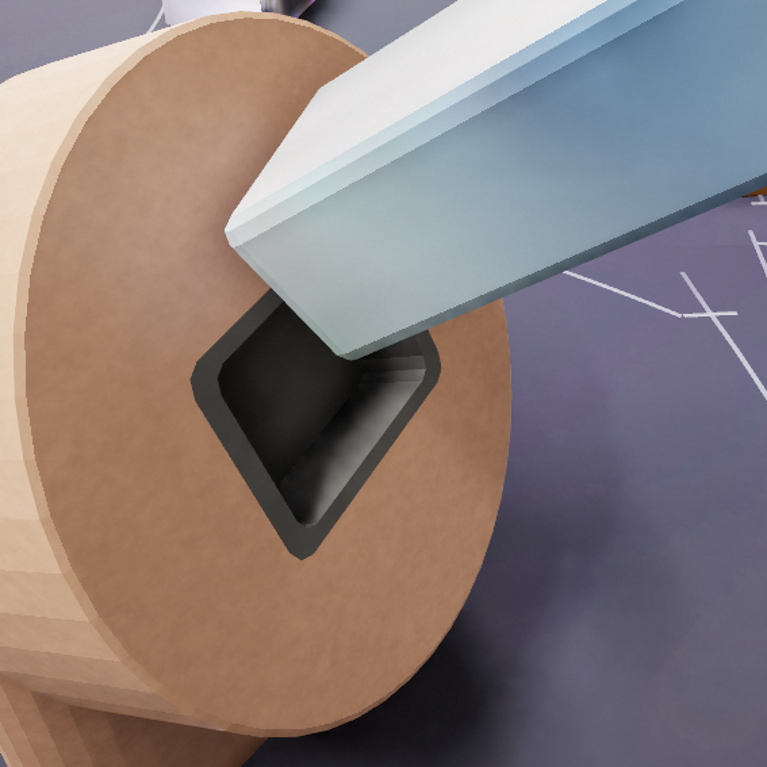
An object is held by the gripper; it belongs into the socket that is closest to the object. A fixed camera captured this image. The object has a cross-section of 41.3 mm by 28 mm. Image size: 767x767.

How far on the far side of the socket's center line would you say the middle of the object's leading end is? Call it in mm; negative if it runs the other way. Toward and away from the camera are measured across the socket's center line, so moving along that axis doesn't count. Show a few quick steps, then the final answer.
Leading end at (326, 224), socket at (334, 373)
Gap along the axis ≈ 11.7 mm
Pushed straight in, it lands at (270, 233)
Its miss has a component of 46.4 px towards the camera
Scale that way ≈ 4.01 px/mm
Offset = 46.4 / 4.01 = 11.6 mm
Final answer: -11.6
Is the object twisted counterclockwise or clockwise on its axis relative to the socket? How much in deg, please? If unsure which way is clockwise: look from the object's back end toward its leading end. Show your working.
Across its leading end, its midline runs from (267, 159) to (380, 285)
Matched to the socket, that would run from (273, 153) to (375, 292)
So it's rolled about 8° counterclockwise
Final answer: counterclockwise, 8 degrees
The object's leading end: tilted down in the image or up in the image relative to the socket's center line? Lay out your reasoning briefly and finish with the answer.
Leading end at (326, 224)
50 mm back along its center line: (589, 85)
If it were straight, that would be at (615, 180)
The difference has a component of 96.3 px up in the image
At about 7.71 px/mm, that's 96.3 / 7.71 = 12.5 mm
Its back end leans asin(12.5 / 50) = 14° that way, so its leading end points down in the image
Final answer: down
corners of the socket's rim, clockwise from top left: (360, 221), (430, 370), (306, 537), (209, 376)
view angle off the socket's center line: 50 degrees
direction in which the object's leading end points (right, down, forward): [-0.79, 0.28, 0.55]
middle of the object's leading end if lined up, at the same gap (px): (388, 369)
